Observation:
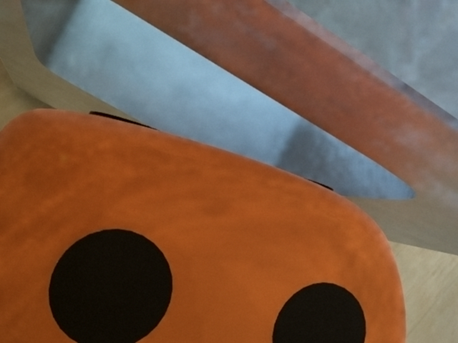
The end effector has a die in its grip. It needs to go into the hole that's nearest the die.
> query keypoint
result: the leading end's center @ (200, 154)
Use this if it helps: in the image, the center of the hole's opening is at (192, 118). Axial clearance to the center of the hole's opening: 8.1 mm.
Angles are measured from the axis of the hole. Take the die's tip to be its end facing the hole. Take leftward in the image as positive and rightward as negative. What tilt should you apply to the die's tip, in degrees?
-10°
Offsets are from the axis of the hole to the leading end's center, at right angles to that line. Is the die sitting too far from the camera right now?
No
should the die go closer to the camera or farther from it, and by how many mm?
farther from the camera, 5.8 mm
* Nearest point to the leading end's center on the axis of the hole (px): (177, 147)
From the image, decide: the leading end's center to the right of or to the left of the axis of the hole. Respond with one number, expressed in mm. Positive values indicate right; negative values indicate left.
5.5
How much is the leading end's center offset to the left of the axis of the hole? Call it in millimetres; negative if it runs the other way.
-5.5
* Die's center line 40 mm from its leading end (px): (149, 324)
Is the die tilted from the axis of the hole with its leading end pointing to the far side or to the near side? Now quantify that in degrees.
Near side, 4°
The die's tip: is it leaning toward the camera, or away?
toward
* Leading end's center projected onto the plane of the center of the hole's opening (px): (215, 124)
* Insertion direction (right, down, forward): [0.43, -0.89, 0.15]
